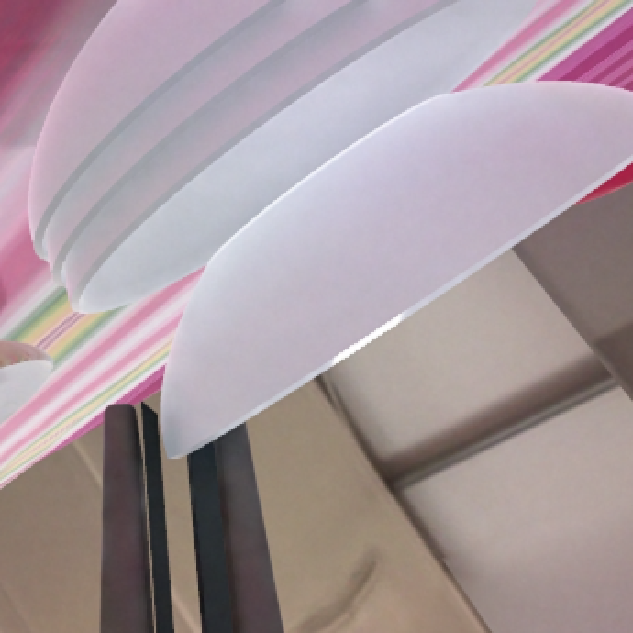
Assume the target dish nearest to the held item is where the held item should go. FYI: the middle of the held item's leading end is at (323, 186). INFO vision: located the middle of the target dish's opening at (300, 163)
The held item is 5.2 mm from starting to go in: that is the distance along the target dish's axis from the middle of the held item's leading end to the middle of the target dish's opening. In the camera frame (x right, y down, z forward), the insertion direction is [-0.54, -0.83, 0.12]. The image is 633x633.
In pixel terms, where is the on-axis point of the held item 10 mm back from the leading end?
(365, 244)

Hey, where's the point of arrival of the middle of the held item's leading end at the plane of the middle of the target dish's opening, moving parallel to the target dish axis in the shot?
(302, 155)

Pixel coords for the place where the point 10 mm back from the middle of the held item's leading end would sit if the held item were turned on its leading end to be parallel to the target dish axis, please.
(364, 244)

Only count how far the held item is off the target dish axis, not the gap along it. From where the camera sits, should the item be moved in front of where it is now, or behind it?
behind

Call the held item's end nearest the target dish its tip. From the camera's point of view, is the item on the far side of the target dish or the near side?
The near side

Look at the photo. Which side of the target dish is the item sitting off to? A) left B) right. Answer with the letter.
B

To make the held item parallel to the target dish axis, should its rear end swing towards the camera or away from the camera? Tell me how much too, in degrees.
1.2° towards

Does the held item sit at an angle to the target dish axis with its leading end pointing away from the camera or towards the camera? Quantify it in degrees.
1.2° towards
